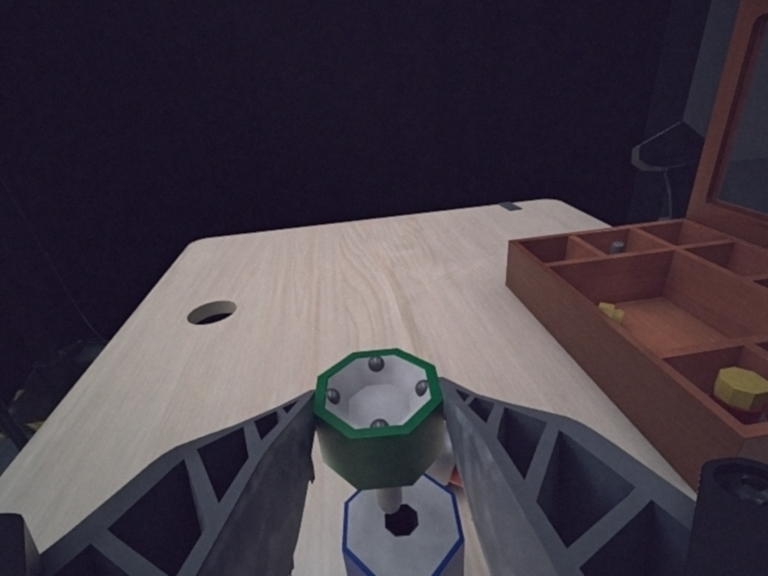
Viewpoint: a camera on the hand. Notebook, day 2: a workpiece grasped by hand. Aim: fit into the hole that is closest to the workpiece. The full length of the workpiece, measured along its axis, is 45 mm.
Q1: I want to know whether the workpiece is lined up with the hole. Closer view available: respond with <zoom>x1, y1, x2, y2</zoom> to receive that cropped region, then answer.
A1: <zoom>280, 406, 450, 576</zoom>
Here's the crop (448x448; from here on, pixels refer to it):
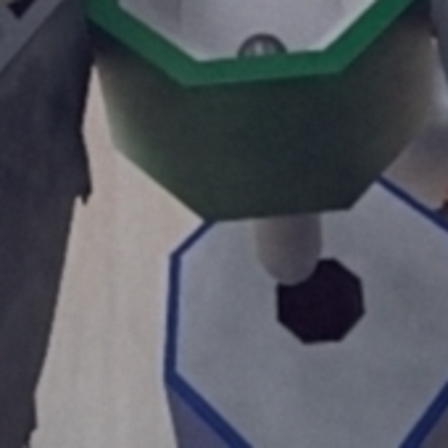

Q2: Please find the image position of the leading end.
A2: (290, 261)

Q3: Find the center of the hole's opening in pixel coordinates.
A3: (320, 299)

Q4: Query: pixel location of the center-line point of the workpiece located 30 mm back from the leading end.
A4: (269, 67)

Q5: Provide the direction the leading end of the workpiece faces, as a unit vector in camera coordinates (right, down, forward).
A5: [0.08, 0.88, 0.47]

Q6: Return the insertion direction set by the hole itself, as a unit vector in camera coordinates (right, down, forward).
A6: [0.08, 0.89, 0.46]

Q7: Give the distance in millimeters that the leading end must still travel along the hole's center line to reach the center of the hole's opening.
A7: 10.3 mm

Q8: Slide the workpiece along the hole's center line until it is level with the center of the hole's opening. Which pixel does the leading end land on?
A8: (296, 318)

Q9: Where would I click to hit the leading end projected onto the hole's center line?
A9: (315, 242)

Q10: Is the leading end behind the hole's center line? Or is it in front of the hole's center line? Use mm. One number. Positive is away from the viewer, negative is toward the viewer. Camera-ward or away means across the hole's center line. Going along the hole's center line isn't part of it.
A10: -2.0

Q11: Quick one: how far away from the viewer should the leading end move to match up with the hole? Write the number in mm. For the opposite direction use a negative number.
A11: +2.0

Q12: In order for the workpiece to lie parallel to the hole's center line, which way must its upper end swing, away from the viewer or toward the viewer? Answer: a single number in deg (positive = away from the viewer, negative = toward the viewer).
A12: +1

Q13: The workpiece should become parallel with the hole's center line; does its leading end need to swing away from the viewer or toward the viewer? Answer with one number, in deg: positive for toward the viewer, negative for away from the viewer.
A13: +1
